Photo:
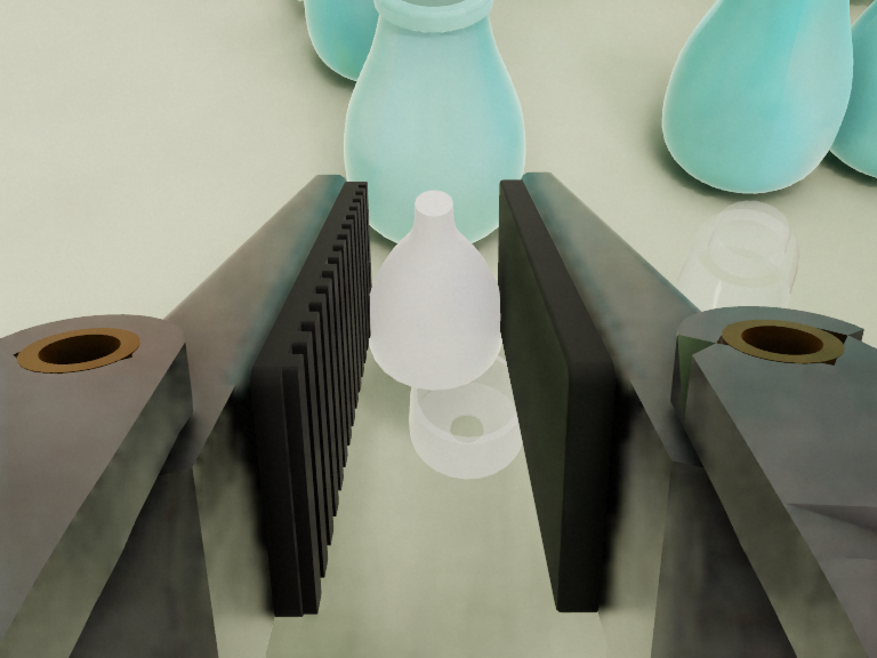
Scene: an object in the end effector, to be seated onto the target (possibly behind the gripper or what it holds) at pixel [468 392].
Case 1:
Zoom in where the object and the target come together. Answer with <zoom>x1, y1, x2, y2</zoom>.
<zoom>220, 190, 680, 650</zoom>
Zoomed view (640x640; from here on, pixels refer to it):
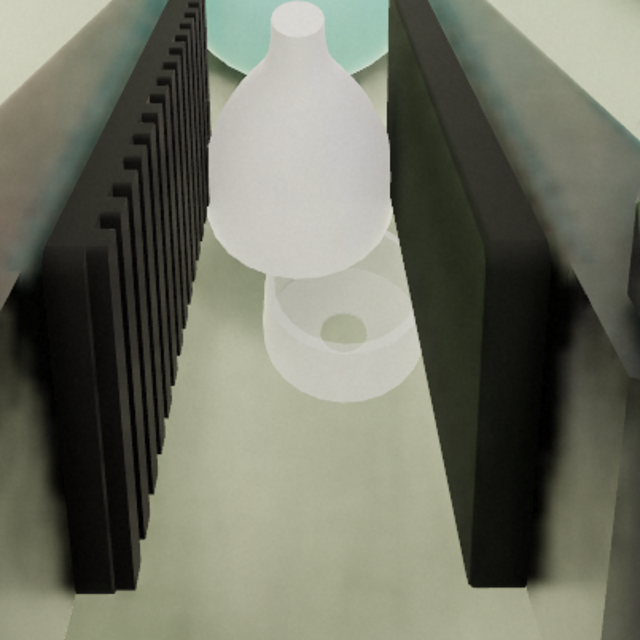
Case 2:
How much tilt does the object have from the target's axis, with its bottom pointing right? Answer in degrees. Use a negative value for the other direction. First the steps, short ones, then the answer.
Bottom at [299, 202]
20 mm back along its center line: [299, 67]
If it were straight, that would be at [298, 65]
The difference has a component of 0.5 px right
At about 10.99 px/mm, that's 0.5 / 10.99 = 0.0 mm
Its rear end leans asin(0.0 / 20) = 0° that way
So: 0
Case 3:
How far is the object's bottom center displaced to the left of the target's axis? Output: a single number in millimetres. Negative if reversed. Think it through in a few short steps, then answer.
Bottom at [299, 202], target at [346, 282]
Gap along the axis ≈ 18.1 mm
Pushed straight on, it lands at [300, 298]
Its miss has a component of 45.3 px left
Scale that way ≈ 8.51 px/mm
Offset = 45.3 / 8.51 = 5.3 mm
So: 5.3
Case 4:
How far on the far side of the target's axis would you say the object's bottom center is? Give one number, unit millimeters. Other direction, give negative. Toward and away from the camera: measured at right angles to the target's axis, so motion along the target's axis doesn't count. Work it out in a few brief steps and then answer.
Bottom at [299, 202], target at [346, 282]
Gap along the axis ≈ 18.1 mm
Pushed straight on, it lands at [300, 298]
Its miss has a component of 17.3 px to the near side
Scale that way ≈ 7.04 px/mm
Offset = 17.3 / 7.04 = 2.5 mm
So: -2.5
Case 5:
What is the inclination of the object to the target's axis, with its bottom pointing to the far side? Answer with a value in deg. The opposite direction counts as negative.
1
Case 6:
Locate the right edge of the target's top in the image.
[428, 284]
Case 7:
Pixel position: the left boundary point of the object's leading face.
[205, 200]
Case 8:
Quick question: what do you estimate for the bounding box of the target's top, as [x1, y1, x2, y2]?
[264, 218, 427, 352]
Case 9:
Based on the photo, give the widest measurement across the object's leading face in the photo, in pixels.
188 px
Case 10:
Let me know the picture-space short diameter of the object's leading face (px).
148 px
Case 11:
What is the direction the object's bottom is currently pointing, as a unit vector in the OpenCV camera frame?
[0.00, 0.62, 0.78]
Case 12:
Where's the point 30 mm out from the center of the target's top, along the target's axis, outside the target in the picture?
[354, 107]
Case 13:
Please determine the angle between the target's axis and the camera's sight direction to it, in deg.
35°
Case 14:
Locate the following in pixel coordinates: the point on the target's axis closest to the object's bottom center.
[350, 185]
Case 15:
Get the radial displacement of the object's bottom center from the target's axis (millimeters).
5.9 mm
